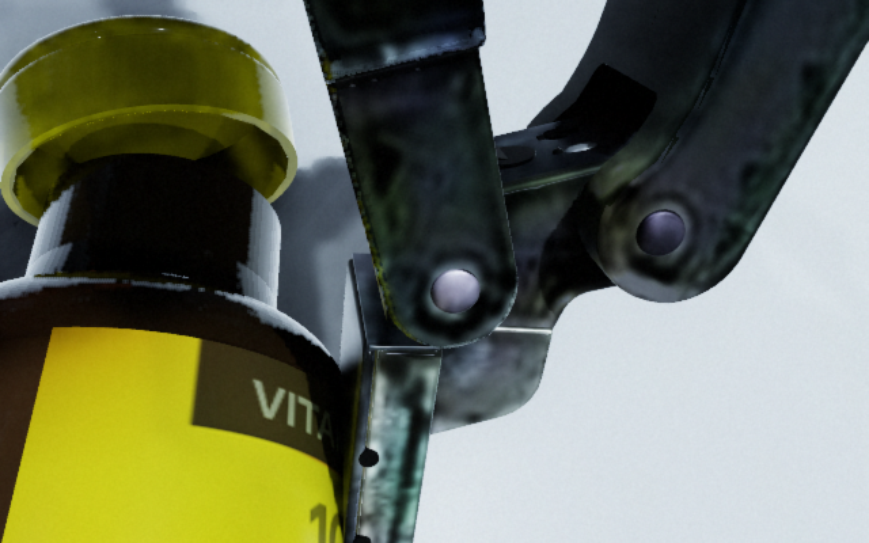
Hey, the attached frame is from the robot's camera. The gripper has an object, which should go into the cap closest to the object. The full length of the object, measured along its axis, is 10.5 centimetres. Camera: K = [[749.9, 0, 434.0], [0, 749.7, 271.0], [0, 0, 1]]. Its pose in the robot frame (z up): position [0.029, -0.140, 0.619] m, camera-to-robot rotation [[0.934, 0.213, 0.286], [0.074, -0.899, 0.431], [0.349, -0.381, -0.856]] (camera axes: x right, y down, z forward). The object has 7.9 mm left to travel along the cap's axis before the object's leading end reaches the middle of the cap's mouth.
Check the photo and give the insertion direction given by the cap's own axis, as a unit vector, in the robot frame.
[-0.35, 0.94, 0.00]
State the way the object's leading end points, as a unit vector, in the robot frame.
[-0.08, 0.98, -0.15]
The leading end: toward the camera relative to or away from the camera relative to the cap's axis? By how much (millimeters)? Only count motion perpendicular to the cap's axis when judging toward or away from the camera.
2 mm toward
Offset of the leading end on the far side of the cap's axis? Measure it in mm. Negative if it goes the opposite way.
-2
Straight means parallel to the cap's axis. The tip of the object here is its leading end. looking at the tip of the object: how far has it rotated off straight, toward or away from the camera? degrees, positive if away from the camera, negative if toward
+11°
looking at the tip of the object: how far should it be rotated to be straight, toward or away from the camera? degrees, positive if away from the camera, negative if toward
-11°
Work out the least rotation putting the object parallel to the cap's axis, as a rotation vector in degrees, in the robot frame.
[9, 3, 16]
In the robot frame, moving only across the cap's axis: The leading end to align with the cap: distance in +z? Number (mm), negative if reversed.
-2
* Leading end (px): [167, 226]
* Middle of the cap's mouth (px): [160, 183]
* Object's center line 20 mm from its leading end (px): [147, 358]
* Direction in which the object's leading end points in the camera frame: [-0.06, -0.84, 0.53]
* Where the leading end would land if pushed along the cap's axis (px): [159, 176]
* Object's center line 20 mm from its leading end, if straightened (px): [191, 365]
